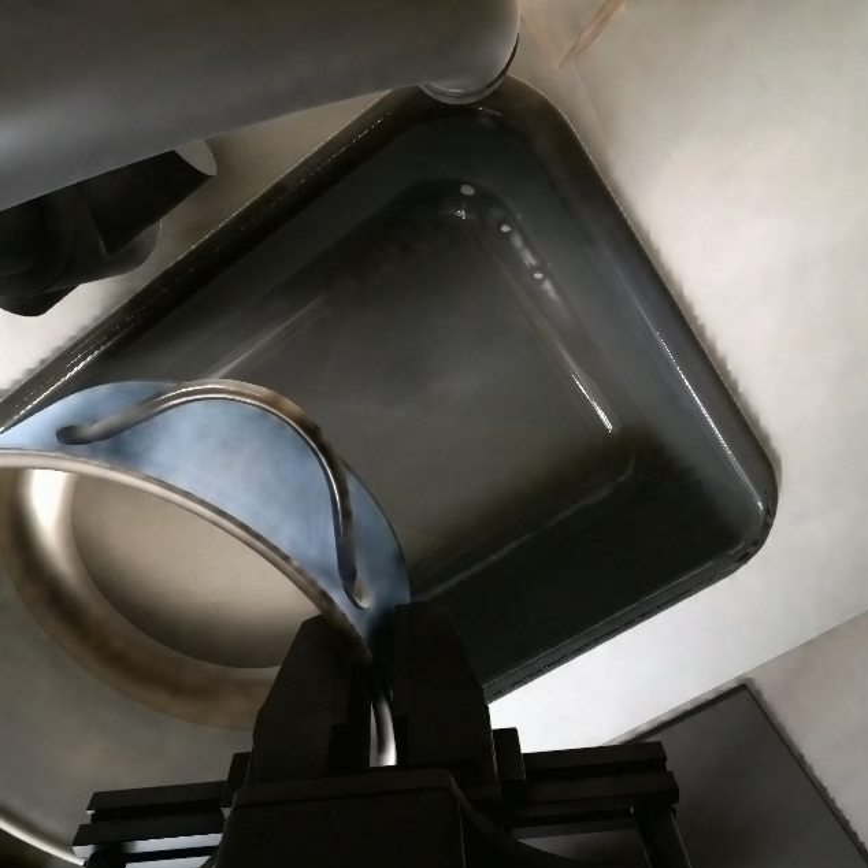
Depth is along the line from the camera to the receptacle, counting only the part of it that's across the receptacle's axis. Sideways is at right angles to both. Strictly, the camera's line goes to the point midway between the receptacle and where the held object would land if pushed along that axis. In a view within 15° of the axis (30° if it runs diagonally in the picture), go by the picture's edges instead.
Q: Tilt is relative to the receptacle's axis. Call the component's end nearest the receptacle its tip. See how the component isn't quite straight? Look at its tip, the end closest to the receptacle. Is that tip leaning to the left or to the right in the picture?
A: Right
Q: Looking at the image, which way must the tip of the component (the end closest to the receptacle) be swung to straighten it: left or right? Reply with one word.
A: left
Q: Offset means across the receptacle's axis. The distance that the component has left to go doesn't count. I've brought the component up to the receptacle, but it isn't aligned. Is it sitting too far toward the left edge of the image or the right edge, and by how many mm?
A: The left edge, 26.3 mm
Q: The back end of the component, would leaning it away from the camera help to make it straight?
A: No
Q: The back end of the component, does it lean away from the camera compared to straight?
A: Yes
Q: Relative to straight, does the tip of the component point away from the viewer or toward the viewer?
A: toward
